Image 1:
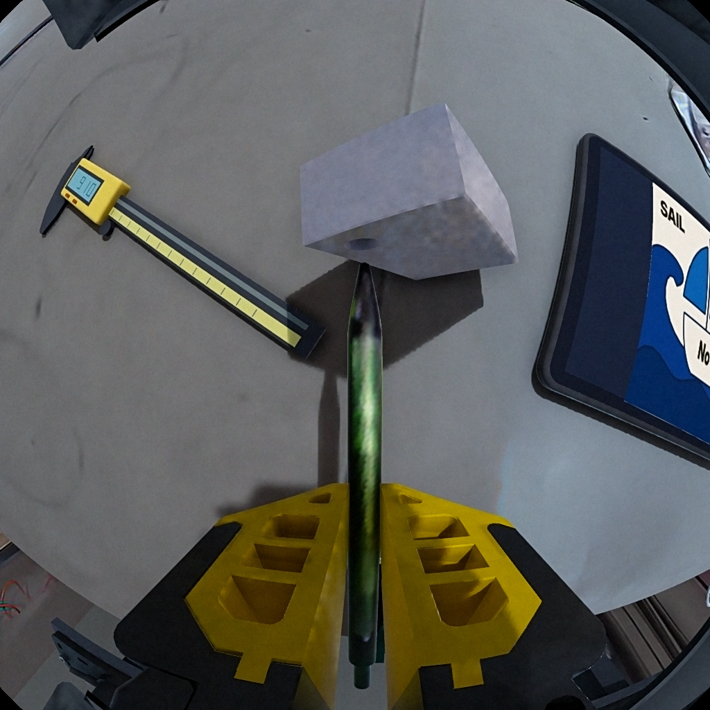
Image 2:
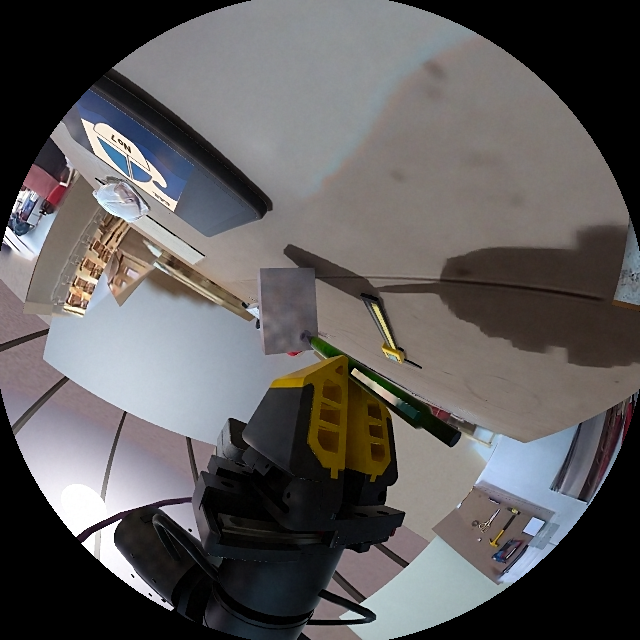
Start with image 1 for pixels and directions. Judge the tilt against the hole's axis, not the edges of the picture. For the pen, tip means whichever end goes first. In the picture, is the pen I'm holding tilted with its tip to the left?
No

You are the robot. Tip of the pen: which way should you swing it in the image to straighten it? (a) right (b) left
b

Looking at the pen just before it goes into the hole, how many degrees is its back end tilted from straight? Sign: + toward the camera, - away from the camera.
+6°

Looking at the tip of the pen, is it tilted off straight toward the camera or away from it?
Away
